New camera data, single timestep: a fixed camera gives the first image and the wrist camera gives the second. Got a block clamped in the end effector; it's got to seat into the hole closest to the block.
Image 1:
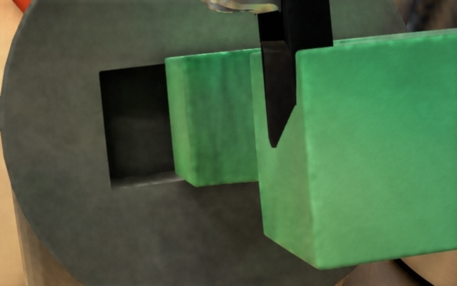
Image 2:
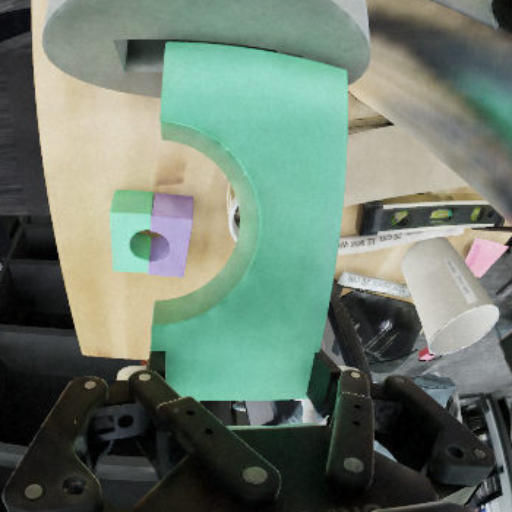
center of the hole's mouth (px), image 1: (221, 116)
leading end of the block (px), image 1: (282, 103)
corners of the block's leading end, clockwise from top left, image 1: (162, 57), (385, 35), (394, 146), (174, 173)
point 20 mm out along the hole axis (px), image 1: (235, 120)
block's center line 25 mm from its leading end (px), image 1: (304, 106)
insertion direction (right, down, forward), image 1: [-0.22, -0.09, 0.97]
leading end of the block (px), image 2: (251, 65)
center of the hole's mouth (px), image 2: (205, 59)
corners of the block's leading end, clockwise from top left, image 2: (164, 39), (347, 69), (314, 92), (165, 73)
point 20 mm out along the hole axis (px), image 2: (203, 98)
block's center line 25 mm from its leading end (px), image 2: (249, 115)
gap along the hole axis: 2 mm
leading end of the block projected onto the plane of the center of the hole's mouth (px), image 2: (251, 63)
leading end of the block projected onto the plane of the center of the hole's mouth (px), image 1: (281, 103)
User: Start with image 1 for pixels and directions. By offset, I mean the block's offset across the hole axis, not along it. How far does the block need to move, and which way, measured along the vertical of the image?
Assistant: 4 mm toward the bottom
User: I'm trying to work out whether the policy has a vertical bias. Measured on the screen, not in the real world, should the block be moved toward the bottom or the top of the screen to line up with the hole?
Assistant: Bottom
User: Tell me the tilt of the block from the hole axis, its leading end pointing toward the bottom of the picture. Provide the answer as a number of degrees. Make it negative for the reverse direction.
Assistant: +1
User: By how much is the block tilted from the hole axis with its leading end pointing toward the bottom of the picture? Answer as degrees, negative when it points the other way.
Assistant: +1
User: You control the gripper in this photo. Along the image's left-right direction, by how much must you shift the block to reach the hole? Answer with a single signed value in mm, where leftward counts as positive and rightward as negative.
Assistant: +20 mm
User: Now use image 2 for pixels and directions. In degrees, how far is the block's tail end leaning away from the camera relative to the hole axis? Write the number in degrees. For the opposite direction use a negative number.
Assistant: -1
